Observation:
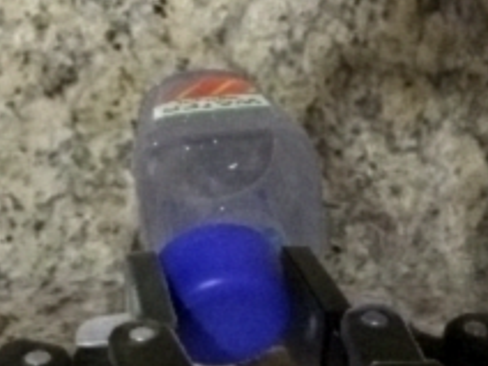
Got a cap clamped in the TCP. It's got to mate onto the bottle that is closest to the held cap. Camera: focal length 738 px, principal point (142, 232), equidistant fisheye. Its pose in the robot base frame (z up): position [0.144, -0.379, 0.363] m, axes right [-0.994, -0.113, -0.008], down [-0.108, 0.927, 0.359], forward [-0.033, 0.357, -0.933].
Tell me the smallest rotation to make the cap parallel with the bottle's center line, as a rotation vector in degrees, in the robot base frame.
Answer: [19, 7, 0]
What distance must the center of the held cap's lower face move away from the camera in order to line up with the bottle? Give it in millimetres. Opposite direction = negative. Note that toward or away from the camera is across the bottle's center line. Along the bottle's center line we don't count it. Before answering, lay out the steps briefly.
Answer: Leading end at (214, 271), bottle at (251, 266)
Gap along the axis ≈ 32.7 mm
Pushed straight on, it lands at (205, 223)
Its miss has a component of 53.3 px closer to the camera
Scale that way ≈ 3.28 px/mm
Offset = 53.3 / 3.28 = 16.2 mm
Answer: 16.2
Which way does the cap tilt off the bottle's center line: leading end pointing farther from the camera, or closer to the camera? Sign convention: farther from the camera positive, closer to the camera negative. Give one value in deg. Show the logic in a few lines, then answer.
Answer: Leading end at (214, 271)
10 mm back along its center line: (221, 302)
If it were straight, that would be at (218, 290)
The difference has a component of 14.1 px farther from the camera
At about 3.97 px/mm, that's 14.1 / 3.97 = 3.6 mm
Its tail end leans asin(3.6 / 10) = 21° that way, so its leading end points closer to the camera
Answer: -21
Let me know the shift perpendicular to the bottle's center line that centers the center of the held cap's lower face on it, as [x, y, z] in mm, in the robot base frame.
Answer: [-15.1, 11.3, 0.0]
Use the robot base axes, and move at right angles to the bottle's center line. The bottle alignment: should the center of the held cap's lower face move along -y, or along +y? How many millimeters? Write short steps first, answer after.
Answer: Move right ≈ 9.5 mm, along [-0.92, -0.39, 0.00]
Move farther from the camera ≈ 16.2 mm, along [-0.39, 0.92, 0.00]
y: 9.5 × -0.39 + 16.2 × 0.92 = 11.2 mm
Answer: 11.2 mm +y
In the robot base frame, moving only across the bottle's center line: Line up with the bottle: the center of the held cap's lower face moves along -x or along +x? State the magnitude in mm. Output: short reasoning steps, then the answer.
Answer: Move right ≈ 9.5 mm, along [-0.92, -0.39, 0.00]
Move farther from the camera ≈ 16.2 mm, along [-0.39, 0.92, 0.00]
x: 9.5 × -0.92 + 16.2 × -0.39 = -15.1 mm
Answer: 15.1 mm -x
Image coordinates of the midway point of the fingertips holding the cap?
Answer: (215, 286)
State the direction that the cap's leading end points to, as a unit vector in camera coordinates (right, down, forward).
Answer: [-0.08, -0.66, 0.75]
